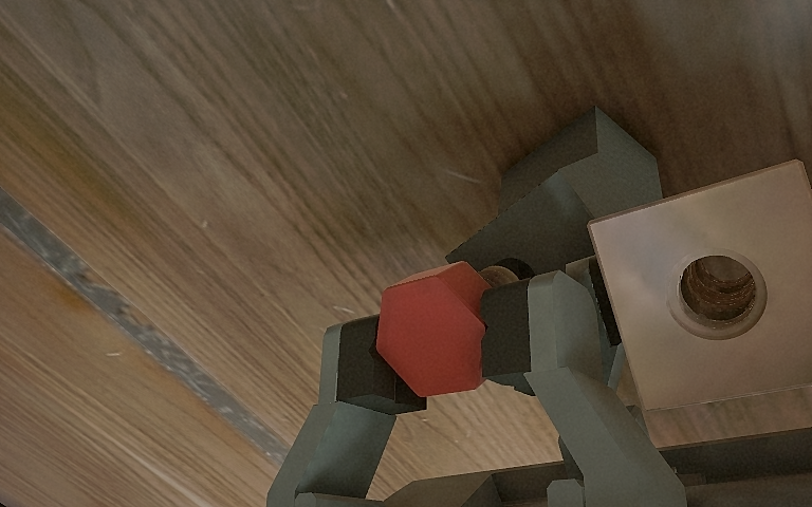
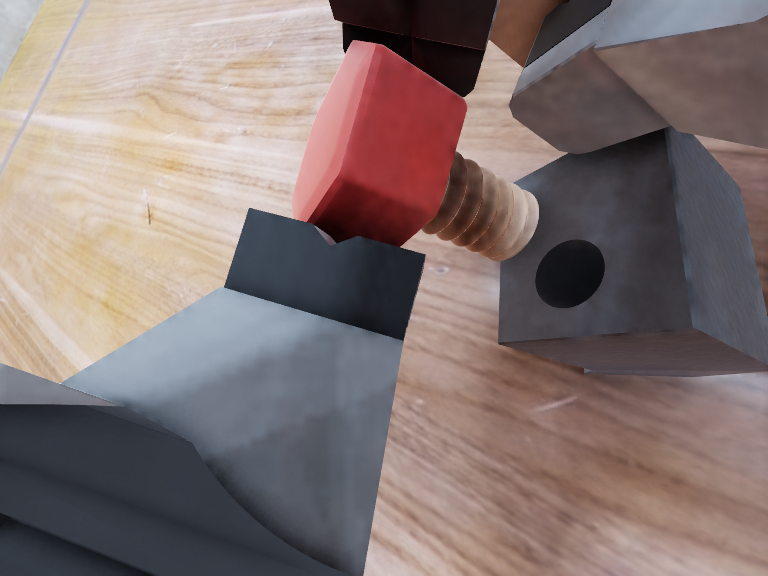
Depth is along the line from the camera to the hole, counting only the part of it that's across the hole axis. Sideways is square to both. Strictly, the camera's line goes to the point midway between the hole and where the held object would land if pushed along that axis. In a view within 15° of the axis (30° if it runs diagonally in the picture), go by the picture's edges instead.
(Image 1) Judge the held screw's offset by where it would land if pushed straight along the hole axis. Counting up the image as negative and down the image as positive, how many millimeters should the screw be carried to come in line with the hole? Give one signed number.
+2.9 mm

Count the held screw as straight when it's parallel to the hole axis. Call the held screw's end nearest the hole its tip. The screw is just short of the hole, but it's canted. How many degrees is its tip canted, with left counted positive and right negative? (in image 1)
-2°

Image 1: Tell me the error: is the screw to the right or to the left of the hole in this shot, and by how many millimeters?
To the right, 2.5 millimeters
